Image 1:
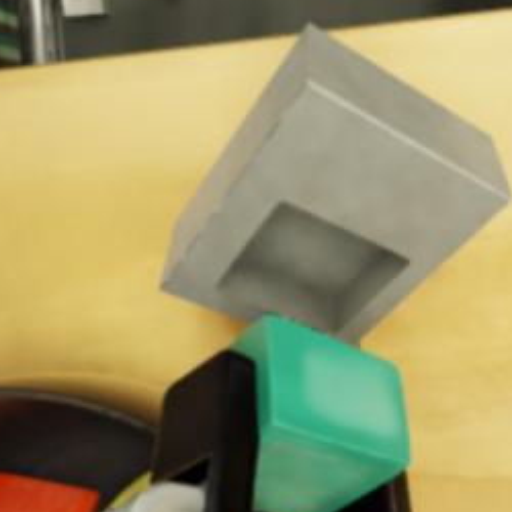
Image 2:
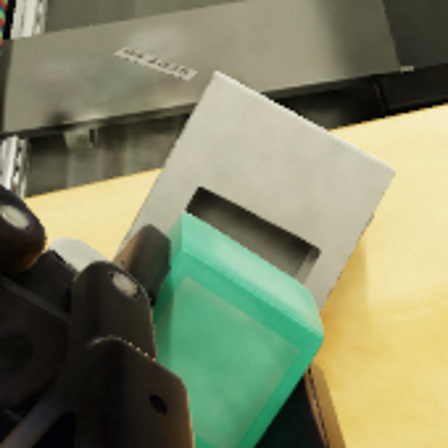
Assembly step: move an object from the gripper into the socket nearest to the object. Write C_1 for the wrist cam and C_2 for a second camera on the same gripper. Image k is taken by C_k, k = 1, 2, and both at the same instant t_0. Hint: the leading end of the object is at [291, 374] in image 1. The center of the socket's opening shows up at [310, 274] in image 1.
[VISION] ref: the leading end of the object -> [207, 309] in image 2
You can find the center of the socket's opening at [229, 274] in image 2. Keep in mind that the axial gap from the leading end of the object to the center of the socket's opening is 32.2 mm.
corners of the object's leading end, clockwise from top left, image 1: [181, 383], [269, 308], [400, 364], [308, 425]
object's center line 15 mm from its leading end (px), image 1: [291, 438]
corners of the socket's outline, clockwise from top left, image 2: [199, 183], [322, 249], [259, 366], [135, 299]
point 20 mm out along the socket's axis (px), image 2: [227, 299]
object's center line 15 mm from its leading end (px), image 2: [205, 338]
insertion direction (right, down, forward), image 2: [-0.03, 0.00, 1.00]
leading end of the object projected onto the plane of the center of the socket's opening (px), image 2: [214, 268]
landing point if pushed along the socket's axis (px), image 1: [295, 269]

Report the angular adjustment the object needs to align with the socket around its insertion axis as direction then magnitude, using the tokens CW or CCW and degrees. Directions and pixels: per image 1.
CCW 6

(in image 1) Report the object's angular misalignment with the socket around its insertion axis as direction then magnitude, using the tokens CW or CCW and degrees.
CW 6

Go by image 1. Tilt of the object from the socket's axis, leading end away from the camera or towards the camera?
towards

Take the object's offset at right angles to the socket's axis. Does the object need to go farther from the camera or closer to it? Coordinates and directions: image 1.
Farther from the camera, by 2.0 mm.

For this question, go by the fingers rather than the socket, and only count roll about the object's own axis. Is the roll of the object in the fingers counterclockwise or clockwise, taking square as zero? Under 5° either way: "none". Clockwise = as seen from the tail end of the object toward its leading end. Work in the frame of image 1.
counterclockwise

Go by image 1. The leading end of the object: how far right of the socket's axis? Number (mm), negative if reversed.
-4.1

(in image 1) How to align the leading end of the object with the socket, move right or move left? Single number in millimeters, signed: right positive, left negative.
4.1
